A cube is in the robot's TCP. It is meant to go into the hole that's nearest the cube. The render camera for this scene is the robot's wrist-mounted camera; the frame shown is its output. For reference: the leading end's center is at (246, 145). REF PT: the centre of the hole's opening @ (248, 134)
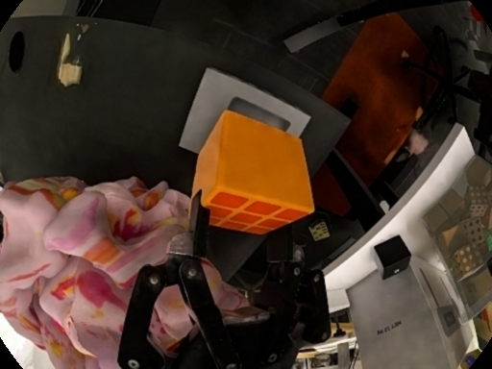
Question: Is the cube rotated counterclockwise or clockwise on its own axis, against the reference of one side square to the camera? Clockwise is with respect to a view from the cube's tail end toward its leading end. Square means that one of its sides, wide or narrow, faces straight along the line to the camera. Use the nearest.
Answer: Clockwise

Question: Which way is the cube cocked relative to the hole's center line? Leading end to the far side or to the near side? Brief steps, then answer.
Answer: If it were straight, the cube would be seen about 23° from end-on
It's seen about 49° from end-on
Its tail end leans 49 - 23 = 26° to the far side, so its leading end points to the near side
Answer: Near side

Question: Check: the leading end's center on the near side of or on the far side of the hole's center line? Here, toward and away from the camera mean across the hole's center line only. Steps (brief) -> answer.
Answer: Leading end at (246, 145), hole at (248, 134)
Gap along the axis ≈ 43.2 mm
Pushed straight in, it lands at (248, 128)
Its miss has a component of 5.7 px to the near side
Scale that way ≈ 1.01 px/mm
Offset = 5.7 / 1.01 = 5.6 mm
Answer: Near side

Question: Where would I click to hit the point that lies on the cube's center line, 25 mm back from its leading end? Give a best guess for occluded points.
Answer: (244, 174)

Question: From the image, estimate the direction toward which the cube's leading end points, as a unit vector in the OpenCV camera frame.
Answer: [0.06, -0.86, 0.50]
